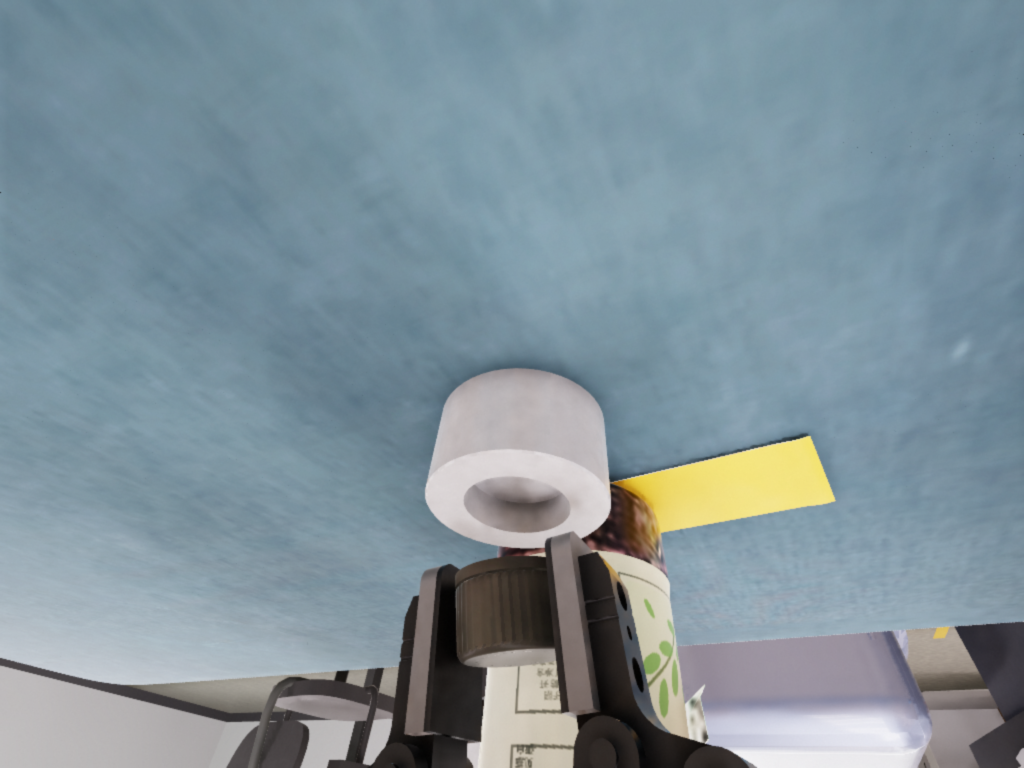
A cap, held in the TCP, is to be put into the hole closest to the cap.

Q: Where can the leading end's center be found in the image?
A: x=511, y=574
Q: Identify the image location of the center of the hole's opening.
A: x=516, y=506
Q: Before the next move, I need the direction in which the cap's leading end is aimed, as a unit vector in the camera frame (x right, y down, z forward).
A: [-0.08, -0.79, 0.61]
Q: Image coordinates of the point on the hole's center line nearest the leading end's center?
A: x=512, y=574
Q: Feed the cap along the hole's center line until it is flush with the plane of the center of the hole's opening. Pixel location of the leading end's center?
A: x=516, y=506
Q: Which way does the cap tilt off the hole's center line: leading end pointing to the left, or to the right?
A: Left
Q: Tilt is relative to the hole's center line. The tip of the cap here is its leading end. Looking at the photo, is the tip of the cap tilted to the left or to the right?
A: To the left.
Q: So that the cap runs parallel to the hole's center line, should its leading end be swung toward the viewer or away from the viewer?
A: Away
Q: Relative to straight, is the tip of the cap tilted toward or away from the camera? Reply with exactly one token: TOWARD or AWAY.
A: TOWARD
